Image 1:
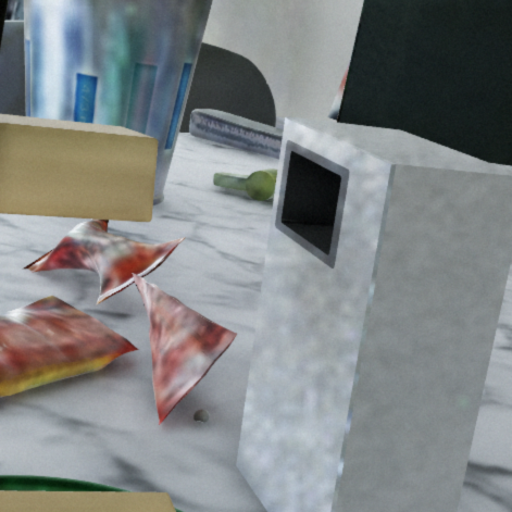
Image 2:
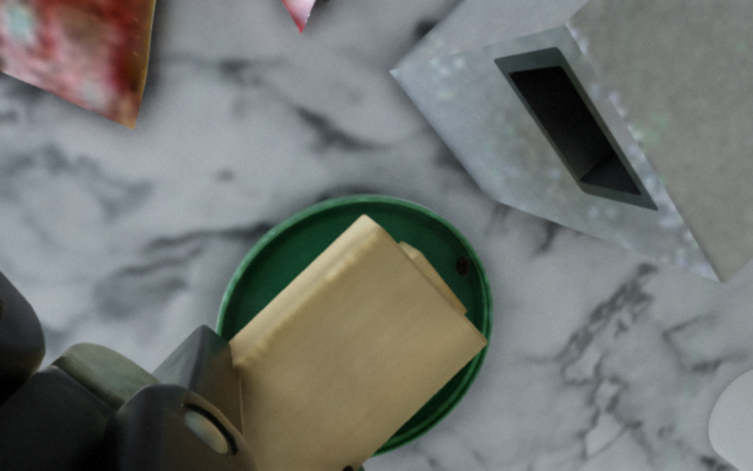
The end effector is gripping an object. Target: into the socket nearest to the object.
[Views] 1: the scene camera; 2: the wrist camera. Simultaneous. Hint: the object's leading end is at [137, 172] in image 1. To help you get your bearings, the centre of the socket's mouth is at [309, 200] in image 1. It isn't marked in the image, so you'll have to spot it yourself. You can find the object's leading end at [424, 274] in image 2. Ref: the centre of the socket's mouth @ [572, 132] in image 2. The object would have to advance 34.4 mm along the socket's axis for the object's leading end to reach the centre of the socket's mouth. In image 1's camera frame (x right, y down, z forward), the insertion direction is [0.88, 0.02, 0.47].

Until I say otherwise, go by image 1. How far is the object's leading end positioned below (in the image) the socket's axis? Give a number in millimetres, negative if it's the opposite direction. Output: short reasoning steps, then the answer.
Leading end at [137, 172], socket at [309, 200]
Gap along the axis ≈ 34.4 mm
Pushed straight in, it lands at [309, 186]
Its miss has a component of 13.9 px up in the image
Scale that way ≈ 5.03 px/mm
Offset = 13.9 / 5.03 = 2.8 mm
Answer: -2.8
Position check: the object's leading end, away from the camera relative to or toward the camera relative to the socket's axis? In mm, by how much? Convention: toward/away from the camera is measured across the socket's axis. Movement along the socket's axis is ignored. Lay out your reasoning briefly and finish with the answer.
Image 1: leading end at [137, 172], socket at [309, 200]
Image 2: leading end at [424, 274], socket at [572, 132]
Let g be the gap along the axis, d the offset away from image 1's camera, and s the offset downward in image 1
s ≈ -2.8 mm
In image 1 it looks 31.7 mm out along the axis: 0.92 g + 0.4 d = 31.7
In image 2 it looks 0.3 mm across the axis (down is positive): -0.96 d - 0.27 s = 0.3
Solving: g = 34.2 mm, d = 0.5 mm
Answer: 0.5 mm away
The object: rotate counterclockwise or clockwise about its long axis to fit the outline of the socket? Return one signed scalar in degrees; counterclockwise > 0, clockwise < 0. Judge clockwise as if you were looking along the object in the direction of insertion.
-5
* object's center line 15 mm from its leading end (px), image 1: [53, 165]
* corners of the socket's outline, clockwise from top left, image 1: [291, 150], [341, 176], [328, 256], [280, 222]
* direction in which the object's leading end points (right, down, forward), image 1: [0.88, 0.01, 0.48]
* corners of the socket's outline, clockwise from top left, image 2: [507, 72], [561, 65], [642, 196], [581, 182]
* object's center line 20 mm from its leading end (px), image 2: [333, 361]
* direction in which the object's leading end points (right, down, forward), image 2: [0.72, -0.69, 0.02]
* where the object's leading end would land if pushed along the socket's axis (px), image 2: [579, 128]
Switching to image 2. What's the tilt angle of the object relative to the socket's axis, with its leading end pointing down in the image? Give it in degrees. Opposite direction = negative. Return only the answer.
-1
